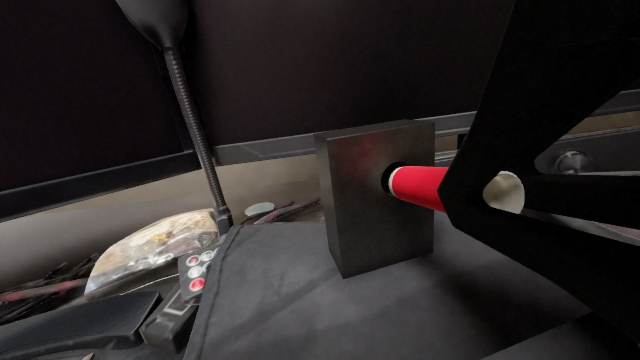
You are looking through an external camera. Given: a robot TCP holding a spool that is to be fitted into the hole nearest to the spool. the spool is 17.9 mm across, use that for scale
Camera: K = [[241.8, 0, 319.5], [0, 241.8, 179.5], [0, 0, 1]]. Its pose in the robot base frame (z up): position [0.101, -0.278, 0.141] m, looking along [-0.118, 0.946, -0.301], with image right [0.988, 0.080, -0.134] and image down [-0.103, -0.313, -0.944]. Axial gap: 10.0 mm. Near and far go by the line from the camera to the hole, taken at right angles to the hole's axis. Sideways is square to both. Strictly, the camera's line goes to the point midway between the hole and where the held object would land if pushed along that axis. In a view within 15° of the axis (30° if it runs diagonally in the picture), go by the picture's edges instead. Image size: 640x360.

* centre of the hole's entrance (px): (397, 179)
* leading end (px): (402, 182)
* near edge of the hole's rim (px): (383, 172)
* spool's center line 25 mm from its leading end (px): (433, 187)
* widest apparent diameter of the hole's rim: 37 px
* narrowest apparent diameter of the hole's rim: 31 px
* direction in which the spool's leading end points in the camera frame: [-0.19, -0.08, 0.98]
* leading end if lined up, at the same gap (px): (407, 184)
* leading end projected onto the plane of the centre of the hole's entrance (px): (393, 177)
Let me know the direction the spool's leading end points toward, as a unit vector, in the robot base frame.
[-0.29, 0.94, -0.20]
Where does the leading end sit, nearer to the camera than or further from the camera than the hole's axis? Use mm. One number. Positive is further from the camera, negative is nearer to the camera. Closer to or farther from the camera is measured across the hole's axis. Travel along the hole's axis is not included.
-3.1
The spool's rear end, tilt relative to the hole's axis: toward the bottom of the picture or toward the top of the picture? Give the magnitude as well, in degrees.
9° up
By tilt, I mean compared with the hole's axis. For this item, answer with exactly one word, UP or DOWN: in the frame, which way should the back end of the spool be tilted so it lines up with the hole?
DOWN
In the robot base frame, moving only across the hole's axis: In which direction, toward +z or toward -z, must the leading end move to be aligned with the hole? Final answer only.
-z
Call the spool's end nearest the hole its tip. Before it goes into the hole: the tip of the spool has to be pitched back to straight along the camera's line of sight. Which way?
Toward the lens
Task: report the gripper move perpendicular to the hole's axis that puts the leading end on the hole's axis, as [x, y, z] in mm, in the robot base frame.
[2.7, 0.9, -1.5]
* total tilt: 11°
